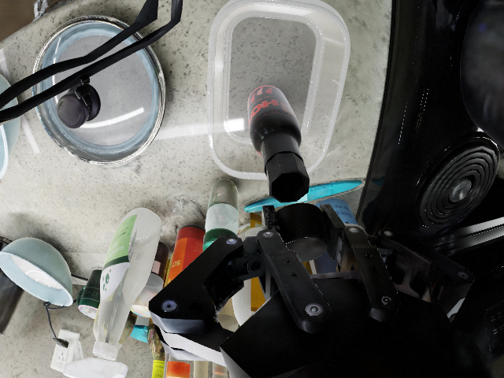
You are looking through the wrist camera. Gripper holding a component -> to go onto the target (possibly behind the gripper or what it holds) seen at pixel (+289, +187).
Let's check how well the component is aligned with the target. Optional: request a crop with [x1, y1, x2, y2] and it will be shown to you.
[210, 120, 360, 270]
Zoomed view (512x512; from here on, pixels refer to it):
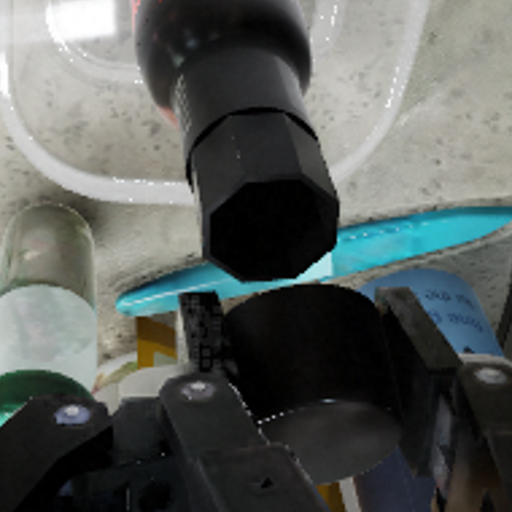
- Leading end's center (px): (295, 336)
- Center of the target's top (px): (271, 230)
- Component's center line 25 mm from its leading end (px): (313, 448)
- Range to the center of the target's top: 17.0 cm
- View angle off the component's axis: 55°
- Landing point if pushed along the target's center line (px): (283, 286)

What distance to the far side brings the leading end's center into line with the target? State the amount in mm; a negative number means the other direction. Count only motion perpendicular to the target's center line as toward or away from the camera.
-16

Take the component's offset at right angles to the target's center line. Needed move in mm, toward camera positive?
16 mm

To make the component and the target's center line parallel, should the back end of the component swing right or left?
Right

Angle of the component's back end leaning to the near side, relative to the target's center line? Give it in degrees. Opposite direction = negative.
-7

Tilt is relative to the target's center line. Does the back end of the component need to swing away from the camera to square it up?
No

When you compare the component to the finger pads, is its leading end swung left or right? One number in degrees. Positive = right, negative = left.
0
